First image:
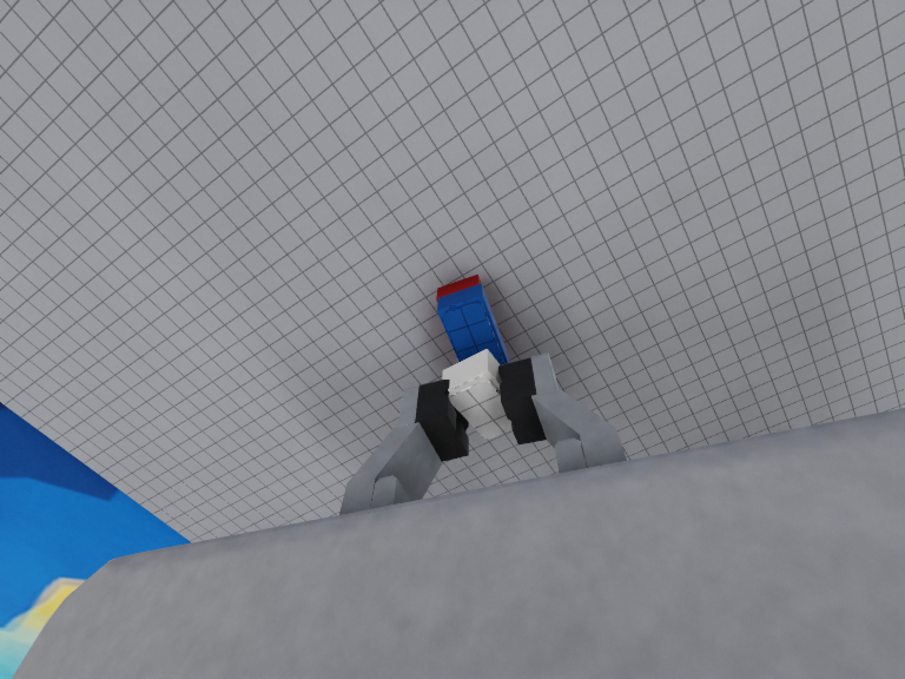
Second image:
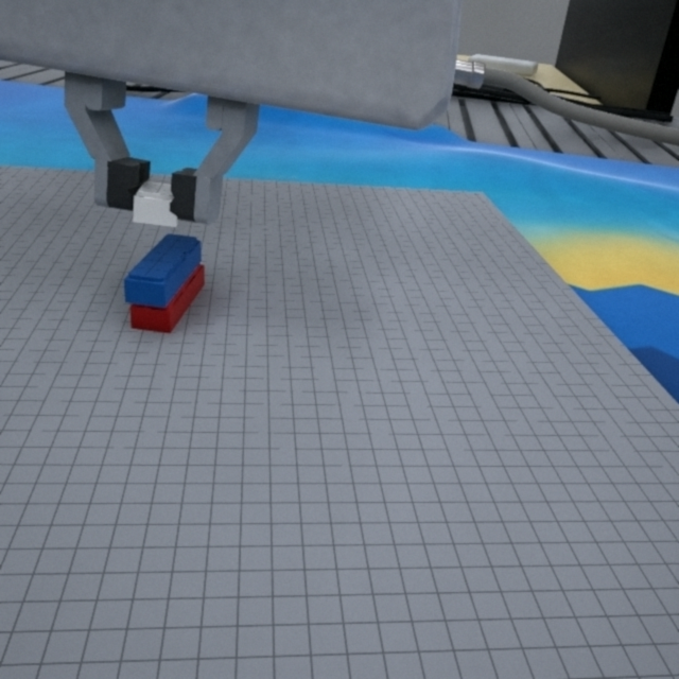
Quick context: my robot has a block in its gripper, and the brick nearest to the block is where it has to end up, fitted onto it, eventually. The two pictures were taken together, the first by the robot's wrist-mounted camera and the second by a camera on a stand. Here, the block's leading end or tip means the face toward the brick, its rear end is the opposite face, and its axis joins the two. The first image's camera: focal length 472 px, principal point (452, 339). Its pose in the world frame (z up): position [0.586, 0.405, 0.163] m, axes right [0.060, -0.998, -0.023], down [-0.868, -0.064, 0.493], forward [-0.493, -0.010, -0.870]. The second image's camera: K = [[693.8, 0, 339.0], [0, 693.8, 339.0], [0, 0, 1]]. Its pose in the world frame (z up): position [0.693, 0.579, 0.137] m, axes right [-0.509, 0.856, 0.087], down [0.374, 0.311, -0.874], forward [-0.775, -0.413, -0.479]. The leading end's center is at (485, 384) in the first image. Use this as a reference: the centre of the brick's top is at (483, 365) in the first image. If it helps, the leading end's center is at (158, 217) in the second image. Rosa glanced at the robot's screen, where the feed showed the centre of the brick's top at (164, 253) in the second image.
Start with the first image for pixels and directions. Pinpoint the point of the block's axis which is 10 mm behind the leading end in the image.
(486, 408)
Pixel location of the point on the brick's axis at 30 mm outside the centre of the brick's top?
(487, 422)
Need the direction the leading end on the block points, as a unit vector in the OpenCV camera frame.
[0.03, -0.61, 0.79]
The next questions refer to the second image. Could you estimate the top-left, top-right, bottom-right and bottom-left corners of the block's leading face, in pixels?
(141, 208), (181, 213), (176, 227), (132, 222)
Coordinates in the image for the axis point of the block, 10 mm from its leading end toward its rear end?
(159, 191)
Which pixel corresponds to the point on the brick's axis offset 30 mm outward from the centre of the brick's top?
(162, 180)
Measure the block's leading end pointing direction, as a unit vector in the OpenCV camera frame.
[-0.15, 0.92, 0.36]
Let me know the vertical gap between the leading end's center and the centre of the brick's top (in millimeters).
16.0 mm
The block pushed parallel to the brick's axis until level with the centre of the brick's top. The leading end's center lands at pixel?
(159, 256)
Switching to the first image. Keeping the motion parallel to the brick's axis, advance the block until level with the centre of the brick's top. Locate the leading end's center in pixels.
(483, 357)
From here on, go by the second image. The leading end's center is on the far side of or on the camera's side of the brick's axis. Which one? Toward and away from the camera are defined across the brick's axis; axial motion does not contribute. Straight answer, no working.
Camera's side
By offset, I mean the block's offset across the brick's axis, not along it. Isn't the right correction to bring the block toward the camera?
No
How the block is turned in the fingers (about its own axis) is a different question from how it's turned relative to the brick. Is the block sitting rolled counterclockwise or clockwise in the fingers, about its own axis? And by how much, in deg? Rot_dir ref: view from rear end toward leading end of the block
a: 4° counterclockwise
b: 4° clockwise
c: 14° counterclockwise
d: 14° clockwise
c
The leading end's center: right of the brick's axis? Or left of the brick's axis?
Left
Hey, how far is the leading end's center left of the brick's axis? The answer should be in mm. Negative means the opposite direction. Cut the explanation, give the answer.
2.0
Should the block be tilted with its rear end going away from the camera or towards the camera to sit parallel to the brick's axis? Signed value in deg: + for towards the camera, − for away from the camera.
6
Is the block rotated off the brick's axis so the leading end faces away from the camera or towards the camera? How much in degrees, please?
Towards, 6°
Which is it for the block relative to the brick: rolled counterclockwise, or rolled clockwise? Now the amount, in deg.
Counterclockwise, 13°
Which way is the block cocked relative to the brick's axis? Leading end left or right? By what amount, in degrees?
Left, 5°
